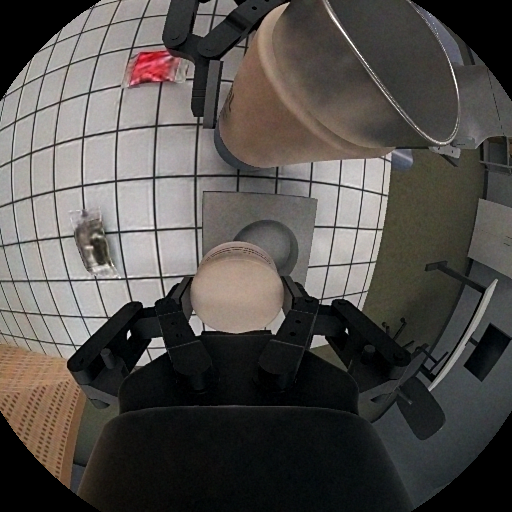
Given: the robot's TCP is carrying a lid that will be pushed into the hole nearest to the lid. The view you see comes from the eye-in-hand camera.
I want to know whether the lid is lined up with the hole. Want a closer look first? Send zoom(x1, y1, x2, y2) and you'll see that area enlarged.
zoom(120, 170, 320, 370)
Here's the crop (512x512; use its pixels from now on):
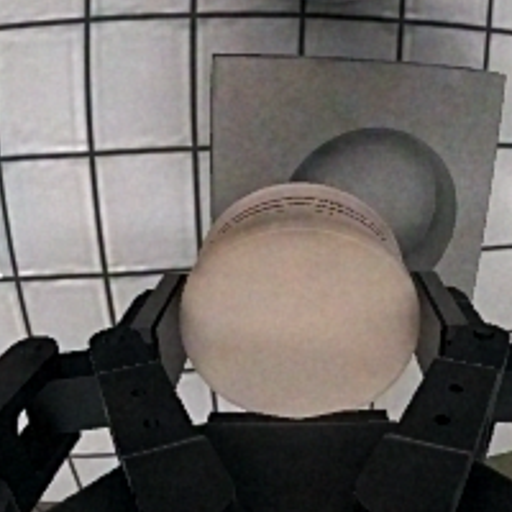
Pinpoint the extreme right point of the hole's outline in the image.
(456, 213)
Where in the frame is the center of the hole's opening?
(371, 222)
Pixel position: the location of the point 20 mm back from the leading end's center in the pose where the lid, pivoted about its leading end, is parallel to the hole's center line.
(313, 314)
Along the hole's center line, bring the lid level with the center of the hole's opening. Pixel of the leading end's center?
(289, 258)
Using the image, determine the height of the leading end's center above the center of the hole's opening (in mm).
18.0
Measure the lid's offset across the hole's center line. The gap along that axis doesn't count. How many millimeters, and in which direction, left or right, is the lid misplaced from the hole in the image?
28.9 mm, left
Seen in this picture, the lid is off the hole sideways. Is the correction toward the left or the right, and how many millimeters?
Toward the right, 28.9 mm
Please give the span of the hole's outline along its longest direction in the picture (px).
190
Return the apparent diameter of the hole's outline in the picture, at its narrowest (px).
168
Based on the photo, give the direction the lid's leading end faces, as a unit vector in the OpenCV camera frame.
[-0.08, -0.36, 0.93]
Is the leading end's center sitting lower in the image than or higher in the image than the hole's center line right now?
Lower
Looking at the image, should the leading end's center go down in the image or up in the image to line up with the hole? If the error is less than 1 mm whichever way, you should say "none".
Up
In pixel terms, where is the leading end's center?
(300, 282)
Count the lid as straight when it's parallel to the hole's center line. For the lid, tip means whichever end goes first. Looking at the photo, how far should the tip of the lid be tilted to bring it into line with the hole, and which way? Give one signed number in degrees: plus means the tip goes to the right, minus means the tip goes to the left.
-11°
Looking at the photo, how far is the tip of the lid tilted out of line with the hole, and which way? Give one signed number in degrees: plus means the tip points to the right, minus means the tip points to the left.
11°
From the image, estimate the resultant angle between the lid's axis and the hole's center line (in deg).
11
